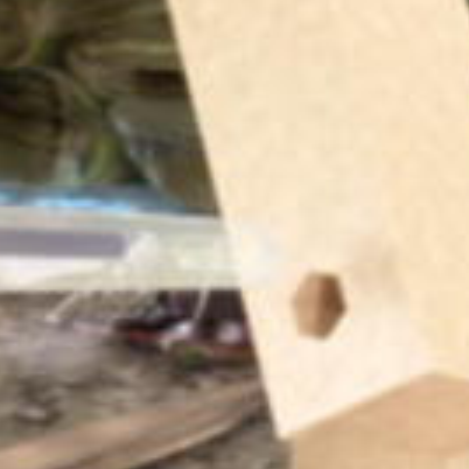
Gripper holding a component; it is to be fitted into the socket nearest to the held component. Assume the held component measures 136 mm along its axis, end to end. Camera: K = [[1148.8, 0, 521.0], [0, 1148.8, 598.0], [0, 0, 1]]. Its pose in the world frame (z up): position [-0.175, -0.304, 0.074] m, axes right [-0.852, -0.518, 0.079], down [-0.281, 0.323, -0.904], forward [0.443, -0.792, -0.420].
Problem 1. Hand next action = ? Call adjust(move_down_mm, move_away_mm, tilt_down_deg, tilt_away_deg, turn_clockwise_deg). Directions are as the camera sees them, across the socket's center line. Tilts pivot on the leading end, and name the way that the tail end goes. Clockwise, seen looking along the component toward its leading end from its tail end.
adjust(3.8, -0.4, -11, 1, 0)
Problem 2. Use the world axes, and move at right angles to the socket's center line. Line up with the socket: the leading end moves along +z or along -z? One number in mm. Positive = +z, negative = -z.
-4
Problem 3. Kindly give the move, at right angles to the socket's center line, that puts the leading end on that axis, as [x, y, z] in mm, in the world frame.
[-0.2, 1.1, -3.6]
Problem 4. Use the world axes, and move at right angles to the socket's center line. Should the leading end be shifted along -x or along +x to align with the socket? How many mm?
0 mm
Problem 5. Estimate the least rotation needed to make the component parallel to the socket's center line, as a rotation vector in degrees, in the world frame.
[11, 0, 0]
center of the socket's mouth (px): (317, 305)
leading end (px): (255, 254)
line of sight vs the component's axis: 42.9 degrees
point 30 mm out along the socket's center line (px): (135, 255)
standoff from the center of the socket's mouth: 12 mm
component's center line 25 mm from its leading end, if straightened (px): (82, 199)
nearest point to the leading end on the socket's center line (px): (251, 287)
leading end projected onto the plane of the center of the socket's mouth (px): (322, 274)
